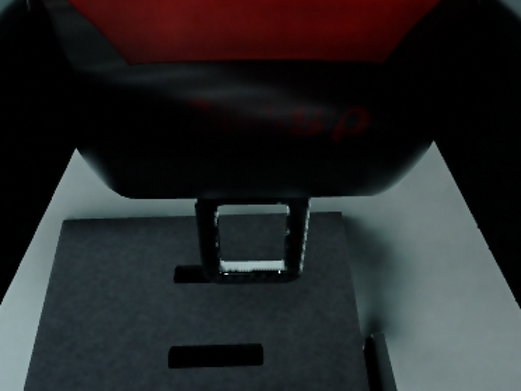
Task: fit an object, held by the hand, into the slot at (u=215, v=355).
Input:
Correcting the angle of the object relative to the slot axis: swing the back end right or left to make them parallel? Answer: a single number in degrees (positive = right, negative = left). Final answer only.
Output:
-1
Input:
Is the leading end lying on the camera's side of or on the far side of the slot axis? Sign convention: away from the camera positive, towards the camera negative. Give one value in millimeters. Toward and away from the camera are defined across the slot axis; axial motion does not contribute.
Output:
-1.3
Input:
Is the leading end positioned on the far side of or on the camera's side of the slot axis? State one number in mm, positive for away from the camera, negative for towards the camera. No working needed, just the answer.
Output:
-1.3
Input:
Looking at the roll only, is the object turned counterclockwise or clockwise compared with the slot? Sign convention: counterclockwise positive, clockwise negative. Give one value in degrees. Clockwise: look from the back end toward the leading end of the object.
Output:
0
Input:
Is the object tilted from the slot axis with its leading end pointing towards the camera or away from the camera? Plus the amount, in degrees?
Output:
away, 7°
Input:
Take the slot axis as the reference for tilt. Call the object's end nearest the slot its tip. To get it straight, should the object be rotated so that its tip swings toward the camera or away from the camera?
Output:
Toward the camera
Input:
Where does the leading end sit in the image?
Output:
(252, 278)
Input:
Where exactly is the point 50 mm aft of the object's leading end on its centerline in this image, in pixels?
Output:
(252, 113)
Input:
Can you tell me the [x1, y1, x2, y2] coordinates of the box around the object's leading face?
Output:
[208, 272, 296, 285]
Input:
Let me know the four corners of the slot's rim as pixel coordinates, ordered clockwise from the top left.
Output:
(169, 346), (263, 343), (263, 365), (167, 368)
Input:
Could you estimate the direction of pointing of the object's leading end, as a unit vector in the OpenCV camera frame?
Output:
[-0.01, 0.61, 0.79]
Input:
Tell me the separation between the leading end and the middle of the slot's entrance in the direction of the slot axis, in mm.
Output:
32.6 mm
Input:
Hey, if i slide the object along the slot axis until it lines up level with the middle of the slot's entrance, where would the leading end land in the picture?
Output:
(254, 357)
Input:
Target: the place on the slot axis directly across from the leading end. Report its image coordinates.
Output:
(207, 277)
